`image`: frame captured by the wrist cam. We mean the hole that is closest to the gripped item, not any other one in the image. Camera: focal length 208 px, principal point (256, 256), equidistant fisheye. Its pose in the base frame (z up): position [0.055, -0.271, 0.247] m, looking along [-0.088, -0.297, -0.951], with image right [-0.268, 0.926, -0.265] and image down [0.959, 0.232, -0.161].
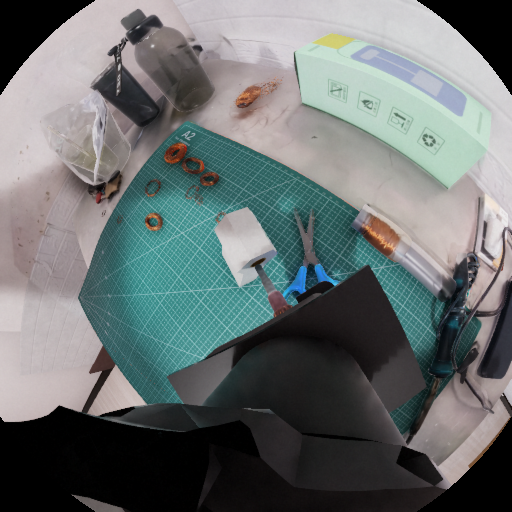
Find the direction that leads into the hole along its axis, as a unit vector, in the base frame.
[-0.69, -0.72, 0.00]
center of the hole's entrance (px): (258, 262)
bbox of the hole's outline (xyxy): [251, 258, 264, 266]

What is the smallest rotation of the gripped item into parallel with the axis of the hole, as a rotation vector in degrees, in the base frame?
[-8, 7, -1]

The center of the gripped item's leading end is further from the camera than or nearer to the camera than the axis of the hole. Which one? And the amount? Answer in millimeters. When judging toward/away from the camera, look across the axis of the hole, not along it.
Can't tell exactly from this view: probably between 8 mm nearer and 9 mm further. I'd look again from closer, or from another side.

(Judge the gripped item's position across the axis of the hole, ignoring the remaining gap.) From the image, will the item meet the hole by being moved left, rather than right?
No

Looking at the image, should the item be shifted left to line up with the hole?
No
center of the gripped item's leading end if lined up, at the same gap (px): (259, 264)

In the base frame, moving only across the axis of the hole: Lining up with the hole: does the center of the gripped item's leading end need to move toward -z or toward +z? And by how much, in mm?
Can't tell exactly from this view: somewhere between 7 mm -z and 6 mm +z. A closer look or another angle would help.
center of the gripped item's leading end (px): (257, 265)
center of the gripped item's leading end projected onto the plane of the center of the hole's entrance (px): (256, 263)
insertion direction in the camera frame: [-0.48, -0.83, 0.28]
